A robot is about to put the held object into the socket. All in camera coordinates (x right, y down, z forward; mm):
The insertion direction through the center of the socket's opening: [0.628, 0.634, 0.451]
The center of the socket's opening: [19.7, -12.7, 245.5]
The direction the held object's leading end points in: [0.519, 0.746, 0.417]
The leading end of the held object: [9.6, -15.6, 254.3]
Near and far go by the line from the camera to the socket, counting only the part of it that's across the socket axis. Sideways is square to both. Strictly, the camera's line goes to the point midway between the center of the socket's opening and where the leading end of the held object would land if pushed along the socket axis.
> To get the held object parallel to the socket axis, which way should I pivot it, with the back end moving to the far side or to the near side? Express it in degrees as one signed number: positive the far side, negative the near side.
-3
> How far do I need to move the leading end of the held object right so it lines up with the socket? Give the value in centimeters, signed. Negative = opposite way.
0.6
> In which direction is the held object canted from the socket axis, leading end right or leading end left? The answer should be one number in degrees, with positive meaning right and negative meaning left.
-9
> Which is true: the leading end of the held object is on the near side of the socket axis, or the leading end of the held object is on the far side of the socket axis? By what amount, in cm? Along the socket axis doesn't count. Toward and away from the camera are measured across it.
1.2 cm to the far side
